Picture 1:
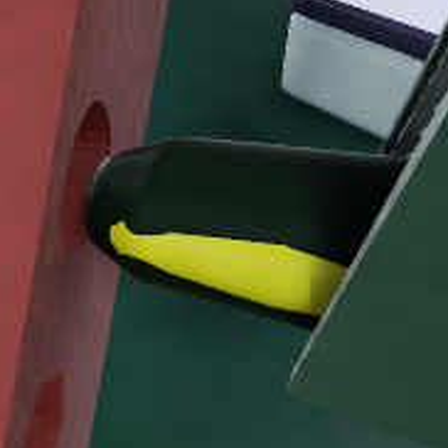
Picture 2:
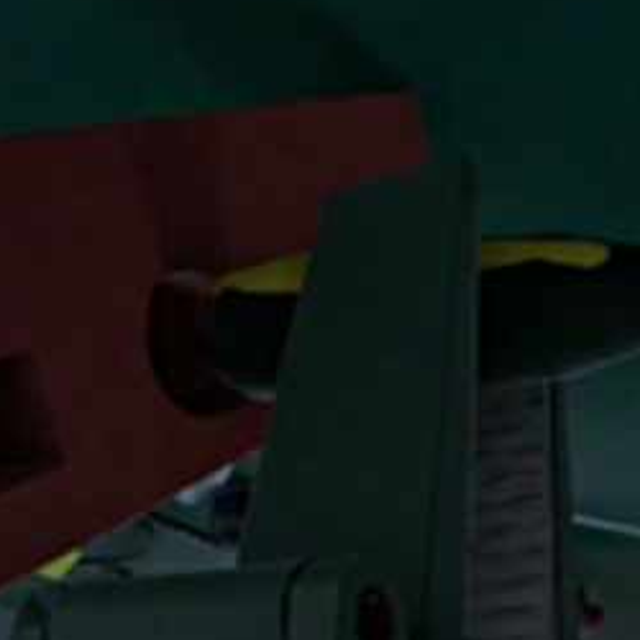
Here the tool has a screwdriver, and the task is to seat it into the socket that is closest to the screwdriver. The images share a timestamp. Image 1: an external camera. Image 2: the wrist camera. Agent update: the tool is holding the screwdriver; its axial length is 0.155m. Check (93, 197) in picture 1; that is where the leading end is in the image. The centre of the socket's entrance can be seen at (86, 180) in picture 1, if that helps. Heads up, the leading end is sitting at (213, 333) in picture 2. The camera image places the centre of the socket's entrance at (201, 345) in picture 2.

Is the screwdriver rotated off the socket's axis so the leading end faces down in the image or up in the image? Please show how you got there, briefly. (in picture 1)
Leading end at (93, 197)
30 mm back along its center line: (319, 240)
If it were straight, that would be at (323, 227)
The difference has a component of 12.7 px down in the image
At about 7.28 px/mm, that's 12.7 / 7.28 = 1.7 mm
Its rear end leans asin(1.7 / 30) = 3° that way, so its leading end points up in the image
Final answer: up
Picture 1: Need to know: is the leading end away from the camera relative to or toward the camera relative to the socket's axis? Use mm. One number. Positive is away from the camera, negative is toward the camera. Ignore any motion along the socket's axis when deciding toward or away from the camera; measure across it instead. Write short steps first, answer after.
Picture 1: leading end at (93, 197), socket at (86, 180)
Picture 2: leading end at (213, 333), socket at (201, 345)
Let g be the gap along the axis, d the offset away from picture 1's camera, and s the offset downward in picture 1
s ≈ 2.5 mm
In picture 1 it looks 1.4 mm out along the axis: 0.97 g + 0.23 d = 1.4
In picture 2 it looks -1.7 mm across the axis (down is positive): -0.99 d - 0.13 s = -1.7
Solving: g = 1.1 mm, d = 1.4 mm
Final answer: 1.4
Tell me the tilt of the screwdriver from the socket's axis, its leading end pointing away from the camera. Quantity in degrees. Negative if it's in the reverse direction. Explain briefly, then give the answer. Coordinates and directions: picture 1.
If it were straight, the screwdriver would be seen about 78° from end-on
It's seen about 72° from end-on
Its rear end leans 78 - 72 = 6° toward the camera, so its leading end points away from the camera
Final answer: 6
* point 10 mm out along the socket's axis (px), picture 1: (156, 188)
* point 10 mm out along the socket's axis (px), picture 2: (243, 338)
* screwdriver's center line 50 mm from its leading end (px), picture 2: (477, 313)
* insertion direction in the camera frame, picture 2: [-0.85, 0.23, 0.47]
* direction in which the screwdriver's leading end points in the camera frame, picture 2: [-0.90, 0.14, 0.42]
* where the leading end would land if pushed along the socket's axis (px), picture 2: (208, 334)
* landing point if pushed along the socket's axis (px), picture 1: (86, 196)
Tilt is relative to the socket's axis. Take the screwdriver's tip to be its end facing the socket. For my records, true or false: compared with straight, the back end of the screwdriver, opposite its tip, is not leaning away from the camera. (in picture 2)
False
